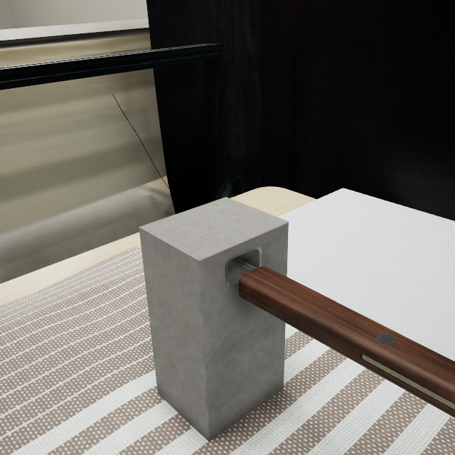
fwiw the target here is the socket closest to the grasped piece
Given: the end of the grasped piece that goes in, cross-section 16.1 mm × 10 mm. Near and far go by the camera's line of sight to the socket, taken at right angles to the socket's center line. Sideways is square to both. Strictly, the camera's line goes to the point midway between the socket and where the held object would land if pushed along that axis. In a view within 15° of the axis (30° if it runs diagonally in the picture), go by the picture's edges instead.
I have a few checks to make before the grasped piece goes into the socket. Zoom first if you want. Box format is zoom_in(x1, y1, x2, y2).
zoom_in(200, 190, 370, 360)
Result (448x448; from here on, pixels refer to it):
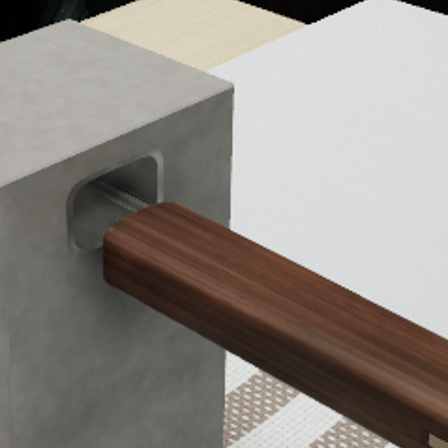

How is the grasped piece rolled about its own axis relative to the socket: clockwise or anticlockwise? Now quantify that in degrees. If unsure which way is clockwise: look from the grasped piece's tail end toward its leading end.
clockwise, 1 degree

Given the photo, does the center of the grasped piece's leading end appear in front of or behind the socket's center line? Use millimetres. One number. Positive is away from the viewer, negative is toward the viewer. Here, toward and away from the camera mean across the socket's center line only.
3.6

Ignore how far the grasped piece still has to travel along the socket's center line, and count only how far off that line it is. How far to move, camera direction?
3.6 mm toward the camera.

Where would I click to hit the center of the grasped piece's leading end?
(131, 236)

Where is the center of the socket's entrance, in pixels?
(116, 201)

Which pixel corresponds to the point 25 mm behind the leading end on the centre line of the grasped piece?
(256, 303)

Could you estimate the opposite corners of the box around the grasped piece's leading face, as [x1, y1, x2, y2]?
[95, 197, 165, 276]

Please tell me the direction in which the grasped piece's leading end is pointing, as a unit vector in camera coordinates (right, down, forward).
[-0.66, -0.30, 0.69]

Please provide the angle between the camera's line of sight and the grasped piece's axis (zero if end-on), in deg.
52 degrees

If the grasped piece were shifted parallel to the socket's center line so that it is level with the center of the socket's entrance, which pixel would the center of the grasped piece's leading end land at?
(118, 229)

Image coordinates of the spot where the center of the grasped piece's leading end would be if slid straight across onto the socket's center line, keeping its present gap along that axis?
(129, 208)
